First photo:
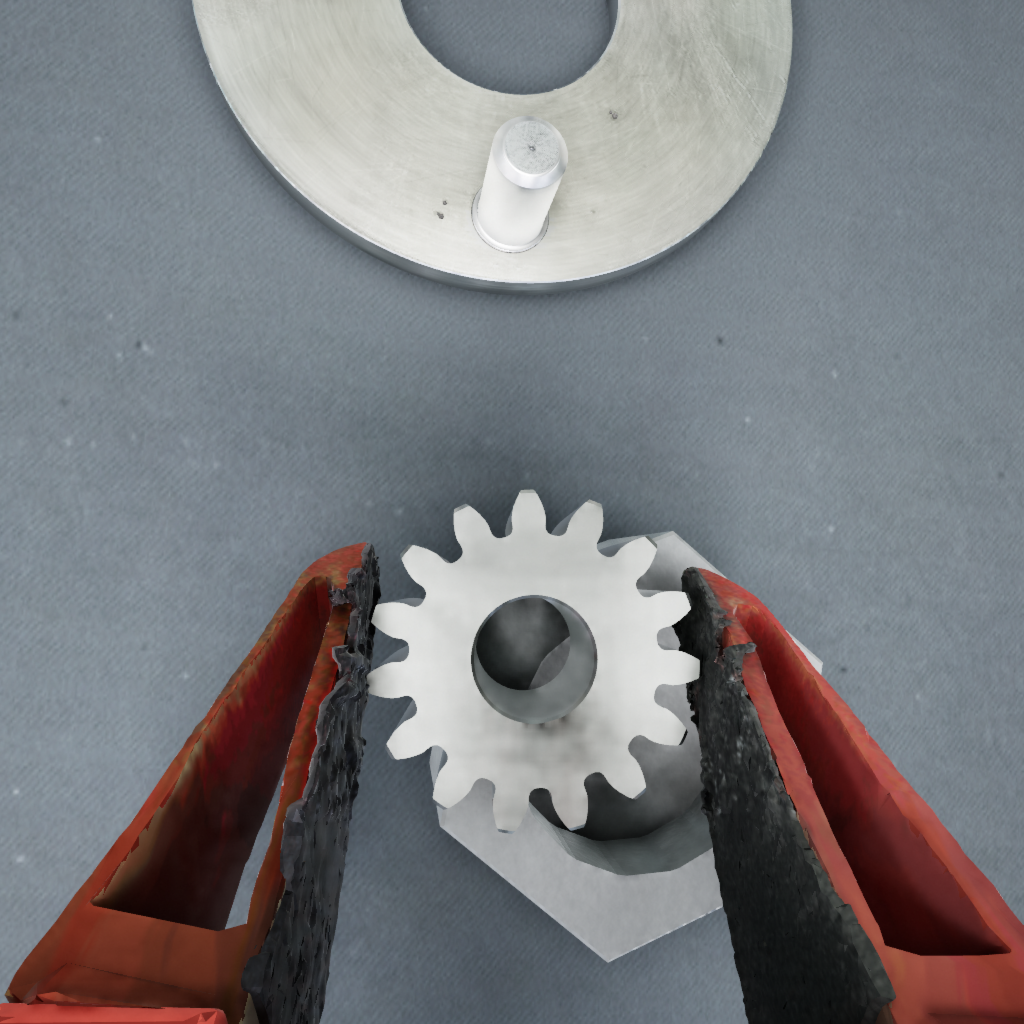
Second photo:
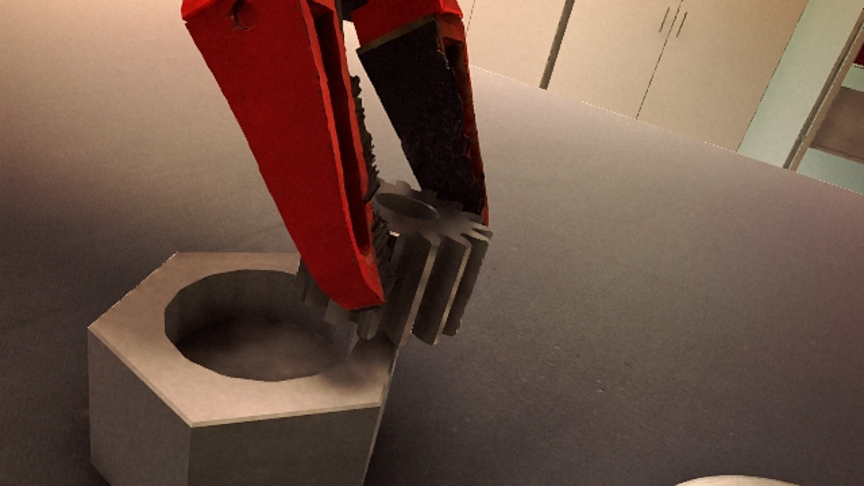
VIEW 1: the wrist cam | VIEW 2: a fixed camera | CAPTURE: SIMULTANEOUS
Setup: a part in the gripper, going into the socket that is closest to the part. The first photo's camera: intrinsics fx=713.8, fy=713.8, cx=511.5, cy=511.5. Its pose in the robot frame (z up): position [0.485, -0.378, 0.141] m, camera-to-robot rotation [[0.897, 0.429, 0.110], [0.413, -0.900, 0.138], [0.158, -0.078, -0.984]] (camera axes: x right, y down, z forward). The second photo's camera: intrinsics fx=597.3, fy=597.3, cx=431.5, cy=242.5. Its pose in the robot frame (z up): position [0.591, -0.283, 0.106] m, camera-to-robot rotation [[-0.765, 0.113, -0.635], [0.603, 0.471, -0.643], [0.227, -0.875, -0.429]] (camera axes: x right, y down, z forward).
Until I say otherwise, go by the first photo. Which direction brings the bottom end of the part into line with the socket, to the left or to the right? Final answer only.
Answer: right
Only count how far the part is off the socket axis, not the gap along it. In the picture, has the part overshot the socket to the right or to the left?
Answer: It has overshot to the left.
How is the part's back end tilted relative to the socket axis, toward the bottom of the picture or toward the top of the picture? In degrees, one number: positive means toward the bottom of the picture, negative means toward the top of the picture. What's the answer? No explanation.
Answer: -1
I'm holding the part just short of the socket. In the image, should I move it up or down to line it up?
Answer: down
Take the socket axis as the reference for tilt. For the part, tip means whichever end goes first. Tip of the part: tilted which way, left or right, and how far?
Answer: 7° to the right
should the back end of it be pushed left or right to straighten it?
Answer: right
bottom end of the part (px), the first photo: (523, 641)
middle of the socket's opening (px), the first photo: (642, 740)
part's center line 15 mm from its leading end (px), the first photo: (529, 650)
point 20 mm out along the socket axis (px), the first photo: (690, 774)
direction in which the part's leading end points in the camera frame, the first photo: [-0.04, 0.10, 0.99]
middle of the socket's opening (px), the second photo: (266, 318)
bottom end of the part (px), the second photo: (379, 298)
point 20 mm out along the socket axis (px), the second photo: (276, 242)
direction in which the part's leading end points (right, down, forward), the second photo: [-0.29, 0.90, 0.33]
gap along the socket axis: 4.2 mm
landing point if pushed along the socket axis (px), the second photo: (376, 312)
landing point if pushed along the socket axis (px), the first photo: (518, 639)
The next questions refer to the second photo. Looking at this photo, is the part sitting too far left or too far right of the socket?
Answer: It's sitting too far right.
